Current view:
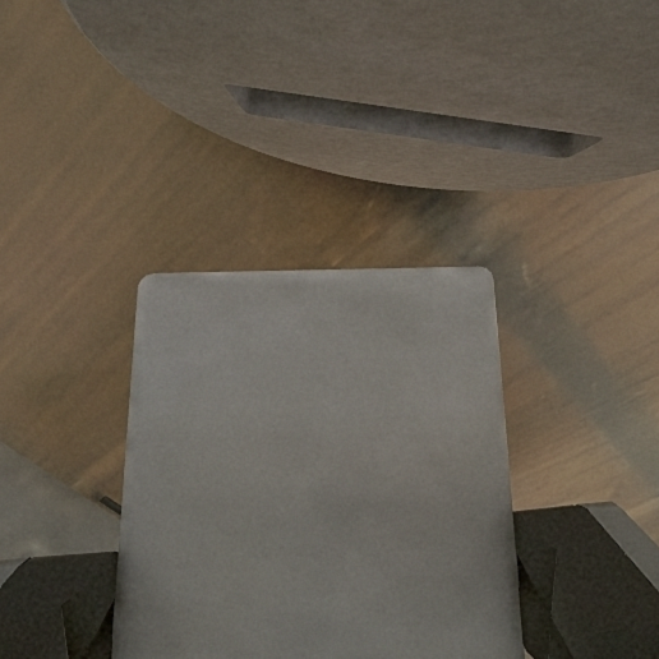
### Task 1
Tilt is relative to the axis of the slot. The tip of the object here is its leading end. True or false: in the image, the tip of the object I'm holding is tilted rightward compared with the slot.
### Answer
False
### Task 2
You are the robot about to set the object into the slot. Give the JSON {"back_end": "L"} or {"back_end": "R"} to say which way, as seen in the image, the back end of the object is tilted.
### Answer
{"back_end": "R"}
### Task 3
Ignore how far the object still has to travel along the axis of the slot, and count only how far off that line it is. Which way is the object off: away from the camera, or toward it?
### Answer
toward
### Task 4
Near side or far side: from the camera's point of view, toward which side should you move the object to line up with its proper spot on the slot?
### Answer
Far side
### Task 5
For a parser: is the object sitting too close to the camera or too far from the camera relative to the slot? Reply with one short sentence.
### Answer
It is too close to the camera.
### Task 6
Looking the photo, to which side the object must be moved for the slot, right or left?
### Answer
Right
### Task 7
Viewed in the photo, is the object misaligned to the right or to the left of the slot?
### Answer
Left
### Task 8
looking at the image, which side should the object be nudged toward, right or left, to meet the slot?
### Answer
right
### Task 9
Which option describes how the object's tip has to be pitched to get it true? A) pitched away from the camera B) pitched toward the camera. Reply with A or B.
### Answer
B
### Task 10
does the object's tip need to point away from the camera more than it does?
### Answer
no
